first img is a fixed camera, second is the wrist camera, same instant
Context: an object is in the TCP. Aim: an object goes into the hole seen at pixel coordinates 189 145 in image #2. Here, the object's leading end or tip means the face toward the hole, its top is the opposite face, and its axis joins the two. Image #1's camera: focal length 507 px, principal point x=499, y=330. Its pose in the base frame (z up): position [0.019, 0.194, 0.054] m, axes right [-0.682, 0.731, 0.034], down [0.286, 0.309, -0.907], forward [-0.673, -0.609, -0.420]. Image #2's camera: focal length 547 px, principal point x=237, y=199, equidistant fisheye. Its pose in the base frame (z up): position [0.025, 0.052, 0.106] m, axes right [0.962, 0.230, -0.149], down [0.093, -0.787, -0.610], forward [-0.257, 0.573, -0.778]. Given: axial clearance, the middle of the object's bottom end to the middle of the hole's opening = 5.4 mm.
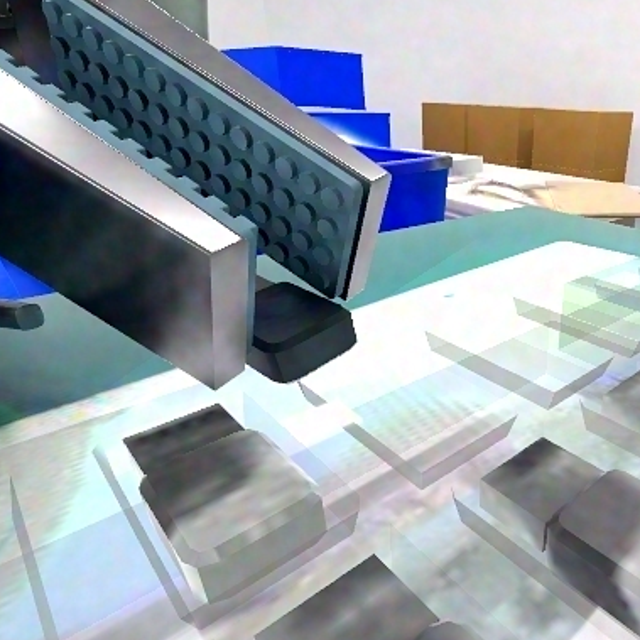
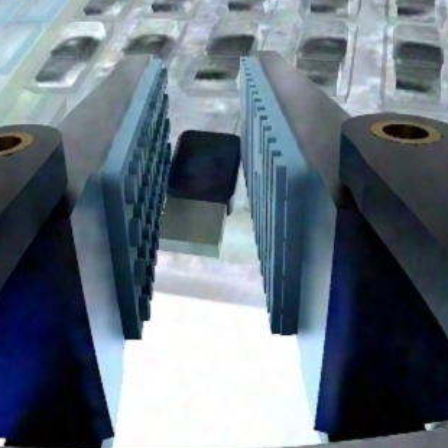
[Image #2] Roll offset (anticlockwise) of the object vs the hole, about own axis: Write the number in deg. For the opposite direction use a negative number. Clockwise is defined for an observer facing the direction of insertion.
5
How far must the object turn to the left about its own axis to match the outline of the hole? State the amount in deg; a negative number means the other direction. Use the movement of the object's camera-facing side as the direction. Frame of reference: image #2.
5
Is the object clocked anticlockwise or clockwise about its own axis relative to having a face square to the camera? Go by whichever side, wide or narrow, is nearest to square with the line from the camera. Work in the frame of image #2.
Clockwise
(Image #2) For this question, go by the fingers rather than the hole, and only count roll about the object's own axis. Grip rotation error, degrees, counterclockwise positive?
-11°
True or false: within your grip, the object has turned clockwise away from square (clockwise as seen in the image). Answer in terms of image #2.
True
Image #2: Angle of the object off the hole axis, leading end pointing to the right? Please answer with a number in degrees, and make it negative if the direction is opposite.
-9
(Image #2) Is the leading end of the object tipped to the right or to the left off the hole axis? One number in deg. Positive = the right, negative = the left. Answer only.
-9
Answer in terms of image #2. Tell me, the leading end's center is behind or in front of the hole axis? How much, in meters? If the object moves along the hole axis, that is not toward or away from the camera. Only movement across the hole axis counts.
In front, 0.0226 m
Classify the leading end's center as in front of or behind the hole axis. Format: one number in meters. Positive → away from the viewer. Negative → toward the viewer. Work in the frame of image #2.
-0.0226
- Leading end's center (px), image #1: x=274, y=338
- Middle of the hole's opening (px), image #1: x=400, y=391
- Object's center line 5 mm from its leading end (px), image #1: x=265, y=312
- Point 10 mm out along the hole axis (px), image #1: x=397, y=334
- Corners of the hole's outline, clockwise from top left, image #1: x=289, y=373, x=387, y=338, x=523, y=411, x=421, y=472
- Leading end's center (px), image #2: x=201, y=200
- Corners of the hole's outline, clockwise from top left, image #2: x=174, y=97, x=243, y=99, x=209, y=204, x=130, y=196
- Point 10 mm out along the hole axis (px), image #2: x=180, y=116
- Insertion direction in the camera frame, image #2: [0.15, 0.61, 0.78]
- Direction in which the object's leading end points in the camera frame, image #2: [-0.01, 0.62, 0.79]
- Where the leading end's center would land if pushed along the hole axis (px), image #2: x=206, y=215
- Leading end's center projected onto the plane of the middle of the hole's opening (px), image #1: x=279, y=367
